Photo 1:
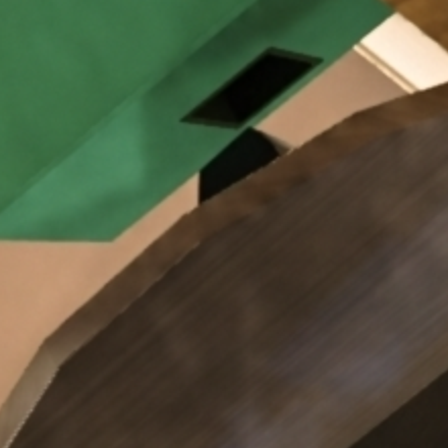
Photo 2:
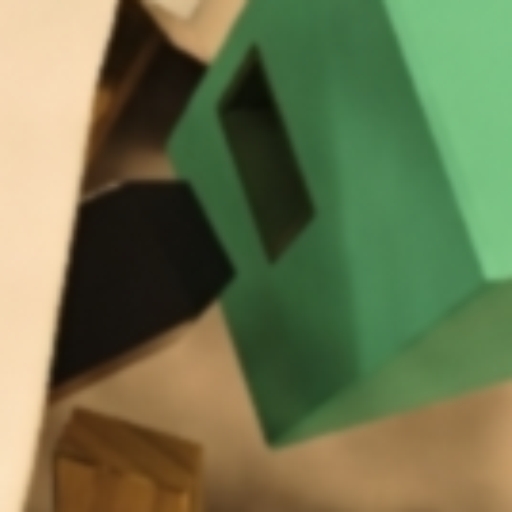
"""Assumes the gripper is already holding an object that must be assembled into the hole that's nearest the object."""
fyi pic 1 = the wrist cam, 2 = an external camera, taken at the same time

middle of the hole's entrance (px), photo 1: x=253, y=89
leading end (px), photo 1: x=241, y=155
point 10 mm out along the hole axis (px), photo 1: x=302, y=169
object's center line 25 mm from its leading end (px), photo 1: x=365, y=354
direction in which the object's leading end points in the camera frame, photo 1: [-0.51, -0.73, 0.45]
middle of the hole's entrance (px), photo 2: x=262, y=157
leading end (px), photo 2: x=205, y=237
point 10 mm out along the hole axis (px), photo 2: x=126, y=194
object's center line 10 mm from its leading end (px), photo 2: x=71, y=303
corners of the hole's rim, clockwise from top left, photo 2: x=256, y=58, x=308, y=205, x=269, y=251, x=221, y=114
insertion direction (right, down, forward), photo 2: [0.95, -0.27, 0.19]
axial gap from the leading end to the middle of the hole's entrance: 6.6 mm
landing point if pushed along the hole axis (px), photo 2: x=297, y=212
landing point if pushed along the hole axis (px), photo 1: x=209, y=102
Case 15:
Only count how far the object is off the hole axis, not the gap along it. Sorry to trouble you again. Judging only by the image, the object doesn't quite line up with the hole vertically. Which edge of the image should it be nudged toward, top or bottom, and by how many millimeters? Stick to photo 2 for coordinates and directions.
Top, 4.2 mm
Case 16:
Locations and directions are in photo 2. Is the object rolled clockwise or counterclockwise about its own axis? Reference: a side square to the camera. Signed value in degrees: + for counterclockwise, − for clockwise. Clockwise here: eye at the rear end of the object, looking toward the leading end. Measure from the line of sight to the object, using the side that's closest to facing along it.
8
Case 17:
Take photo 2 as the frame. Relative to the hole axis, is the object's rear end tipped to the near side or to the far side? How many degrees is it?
far side, 2°
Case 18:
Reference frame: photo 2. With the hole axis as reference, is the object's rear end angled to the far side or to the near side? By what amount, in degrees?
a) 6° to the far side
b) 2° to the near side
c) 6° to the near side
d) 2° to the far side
d
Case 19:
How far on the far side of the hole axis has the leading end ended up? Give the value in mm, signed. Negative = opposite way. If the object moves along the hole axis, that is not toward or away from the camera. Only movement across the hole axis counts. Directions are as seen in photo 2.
-4.0
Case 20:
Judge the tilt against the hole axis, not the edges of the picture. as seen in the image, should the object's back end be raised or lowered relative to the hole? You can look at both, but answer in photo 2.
it should be raised.
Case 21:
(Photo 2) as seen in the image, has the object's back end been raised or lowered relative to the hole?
it's been lowered.
